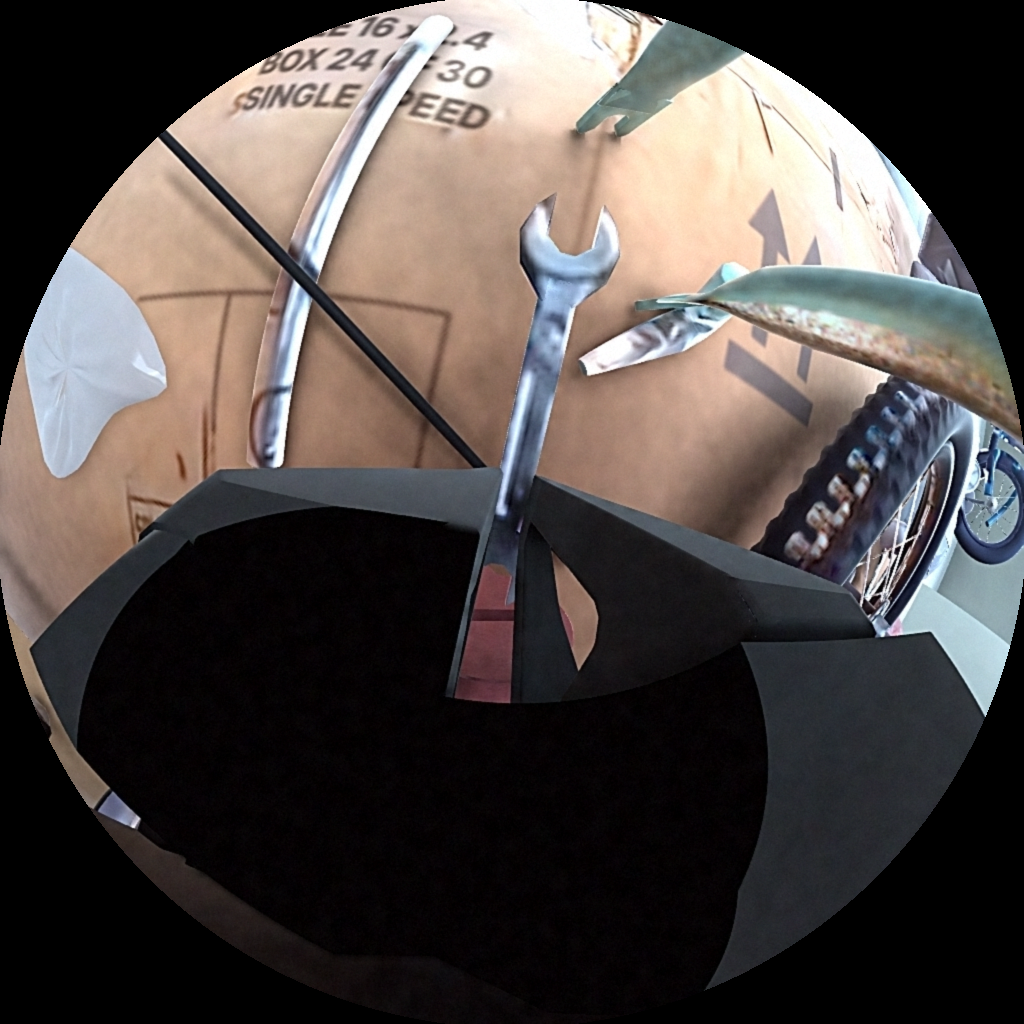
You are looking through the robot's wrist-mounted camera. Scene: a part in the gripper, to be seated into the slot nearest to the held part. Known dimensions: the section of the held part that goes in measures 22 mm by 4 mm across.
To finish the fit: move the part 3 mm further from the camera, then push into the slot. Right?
No. Swing the part's rear end 6 degrees further from the camera, pivoting on its leading end. Turn it 13 degrees anticlockwise, as seen from its rear end. Then make that move, and slide it straight in.

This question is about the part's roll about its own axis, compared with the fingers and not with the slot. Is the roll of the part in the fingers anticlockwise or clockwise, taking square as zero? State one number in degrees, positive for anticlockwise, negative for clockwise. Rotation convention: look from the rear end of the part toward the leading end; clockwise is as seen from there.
1

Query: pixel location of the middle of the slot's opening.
(486, 615)

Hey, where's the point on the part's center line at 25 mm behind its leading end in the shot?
(504, 530)

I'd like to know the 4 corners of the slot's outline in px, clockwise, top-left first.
(448, 608), (519, 609), (524, 620), (450, 620)

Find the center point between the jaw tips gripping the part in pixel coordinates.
(511, 495)

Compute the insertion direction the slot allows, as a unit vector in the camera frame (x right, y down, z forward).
[-0.19, 0.93, 0.32]

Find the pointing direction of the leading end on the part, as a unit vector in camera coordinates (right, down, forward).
[-0.21, 0.89, 0.41]

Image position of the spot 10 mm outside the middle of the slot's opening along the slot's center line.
(491, 589)

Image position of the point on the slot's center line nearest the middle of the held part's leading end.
(490, 595)
